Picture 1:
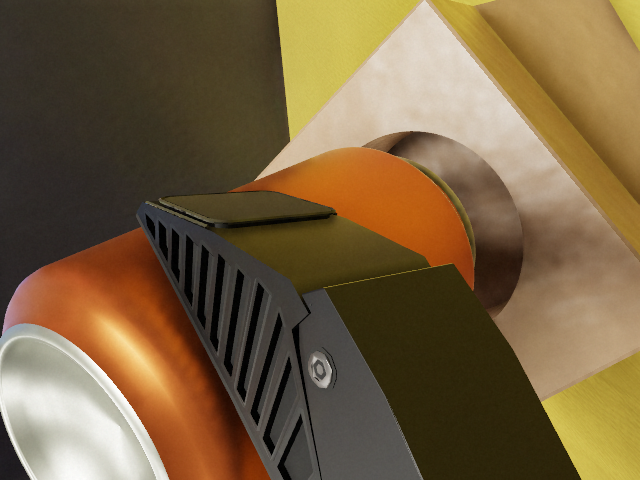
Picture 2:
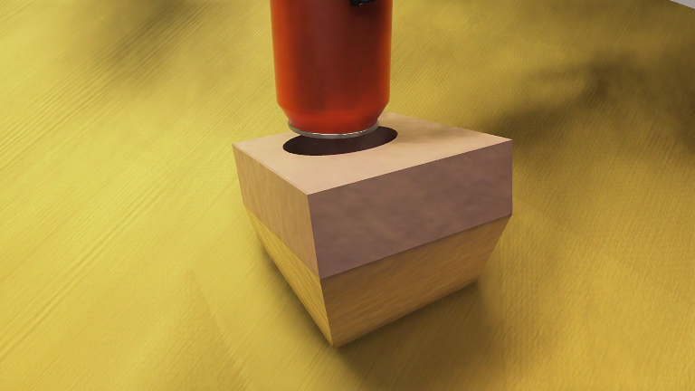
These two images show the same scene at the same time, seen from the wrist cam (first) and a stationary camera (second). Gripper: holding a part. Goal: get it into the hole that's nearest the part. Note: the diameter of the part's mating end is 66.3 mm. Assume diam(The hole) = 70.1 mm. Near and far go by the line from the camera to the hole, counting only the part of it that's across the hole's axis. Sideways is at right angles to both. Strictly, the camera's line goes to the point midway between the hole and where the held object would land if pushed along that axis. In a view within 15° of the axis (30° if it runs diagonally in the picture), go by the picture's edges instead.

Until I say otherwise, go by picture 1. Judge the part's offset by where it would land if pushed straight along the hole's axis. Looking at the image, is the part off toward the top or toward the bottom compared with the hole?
It's off toward the top of the image.

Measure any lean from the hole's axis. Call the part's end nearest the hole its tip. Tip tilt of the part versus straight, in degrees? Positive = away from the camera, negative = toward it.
-7°

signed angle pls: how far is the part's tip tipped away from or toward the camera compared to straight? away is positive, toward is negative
-7°

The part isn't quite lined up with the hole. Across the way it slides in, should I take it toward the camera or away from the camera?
toward

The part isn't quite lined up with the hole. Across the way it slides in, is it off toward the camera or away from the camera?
away

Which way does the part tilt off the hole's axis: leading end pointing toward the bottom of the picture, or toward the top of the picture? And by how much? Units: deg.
Up, 4°
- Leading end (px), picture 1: (393, 239)
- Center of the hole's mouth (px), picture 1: (413, 240)
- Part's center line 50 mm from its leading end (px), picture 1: (297, 305)
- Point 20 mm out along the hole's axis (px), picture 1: (386, 255)
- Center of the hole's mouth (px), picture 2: (340, 139)
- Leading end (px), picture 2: (333, 124)
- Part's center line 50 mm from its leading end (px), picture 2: (331, 37)
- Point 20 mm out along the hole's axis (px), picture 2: (336, 106)
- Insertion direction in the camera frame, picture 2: [0.11, 0.93, 0.34]
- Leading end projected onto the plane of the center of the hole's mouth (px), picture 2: (335, 140)
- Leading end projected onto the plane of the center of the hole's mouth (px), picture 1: (406, 233)

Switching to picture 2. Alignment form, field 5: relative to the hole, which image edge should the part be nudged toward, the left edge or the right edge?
Right edge

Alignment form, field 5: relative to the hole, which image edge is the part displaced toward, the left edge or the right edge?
Left edge

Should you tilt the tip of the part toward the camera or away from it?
toward

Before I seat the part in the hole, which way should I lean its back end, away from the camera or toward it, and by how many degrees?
Away from the camera, by 6 degrees.
